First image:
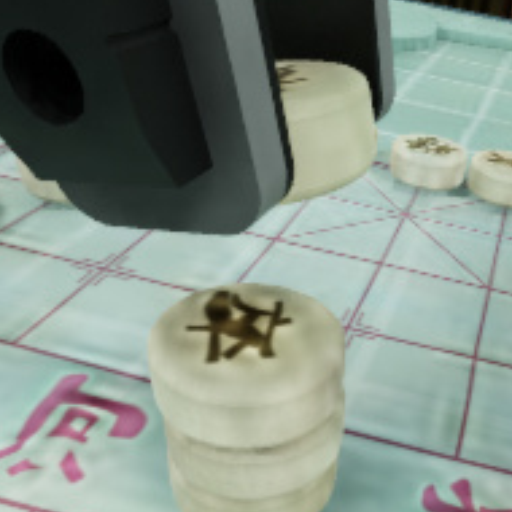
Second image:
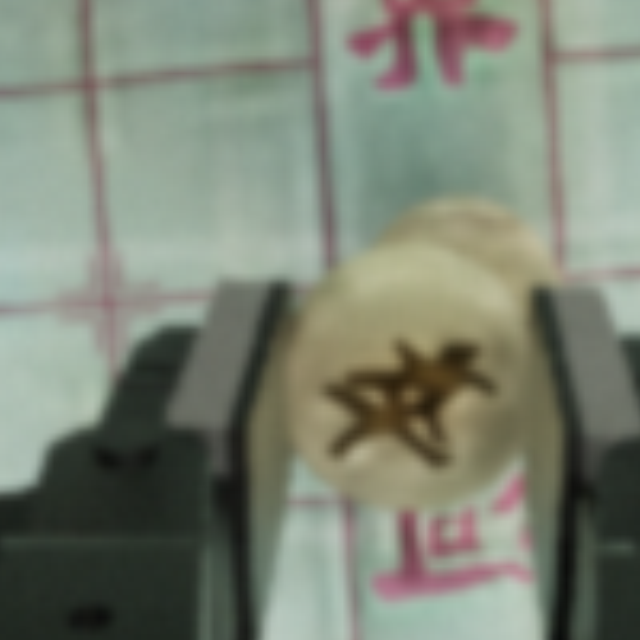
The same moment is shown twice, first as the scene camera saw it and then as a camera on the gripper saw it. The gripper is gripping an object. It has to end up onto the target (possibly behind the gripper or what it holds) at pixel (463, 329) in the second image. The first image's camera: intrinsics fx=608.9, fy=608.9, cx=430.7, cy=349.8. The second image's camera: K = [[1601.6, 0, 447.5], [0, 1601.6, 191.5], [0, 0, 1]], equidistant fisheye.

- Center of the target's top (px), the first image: (249, 330)
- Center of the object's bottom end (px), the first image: (271, 171)
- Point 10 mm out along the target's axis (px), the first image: (246, 264)
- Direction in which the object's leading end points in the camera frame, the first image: [0.05, 0.81, 0.58]
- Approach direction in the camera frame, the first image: [-0.15, 0.77, 0.62]
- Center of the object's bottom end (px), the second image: (409, 359)
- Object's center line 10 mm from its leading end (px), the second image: (408, 400)
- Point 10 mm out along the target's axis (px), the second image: (465, 346)
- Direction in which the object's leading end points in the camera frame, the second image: [-0.01, -0.28, 0.96]
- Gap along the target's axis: 19.7 mm
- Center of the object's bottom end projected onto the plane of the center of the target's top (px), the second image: (412, 325)
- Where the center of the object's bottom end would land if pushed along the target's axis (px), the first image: (273, 308)
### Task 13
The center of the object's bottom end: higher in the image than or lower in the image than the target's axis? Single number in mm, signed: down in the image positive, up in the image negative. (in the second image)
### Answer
-0.5
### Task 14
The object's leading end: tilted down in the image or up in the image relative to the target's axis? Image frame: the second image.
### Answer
Up
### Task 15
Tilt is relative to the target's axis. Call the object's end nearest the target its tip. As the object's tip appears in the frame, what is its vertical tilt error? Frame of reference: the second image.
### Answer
Tip tilted up
